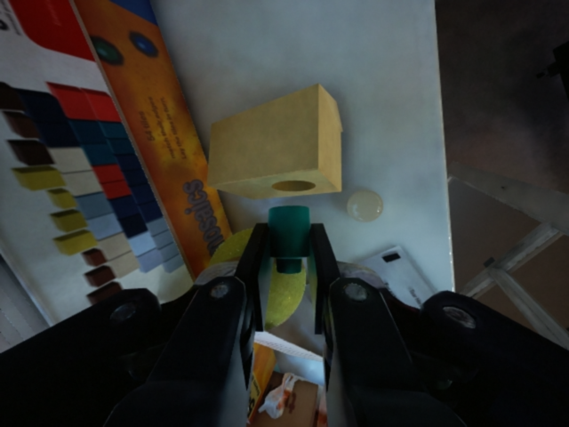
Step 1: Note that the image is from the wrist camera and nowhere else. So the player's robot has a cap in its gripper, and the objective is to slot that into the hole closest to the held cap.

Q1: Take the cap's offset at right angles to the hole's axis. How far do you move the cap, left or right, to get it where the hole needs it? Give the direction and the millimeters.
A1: 1.8 mm right
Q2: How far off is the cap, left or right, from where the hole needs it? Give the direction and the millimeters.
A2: 1.8 mm left
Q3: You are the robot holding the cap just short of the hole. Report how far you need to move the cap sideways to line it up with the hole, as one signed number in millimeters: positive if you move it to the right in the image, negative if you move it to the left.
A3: +1.8 mm
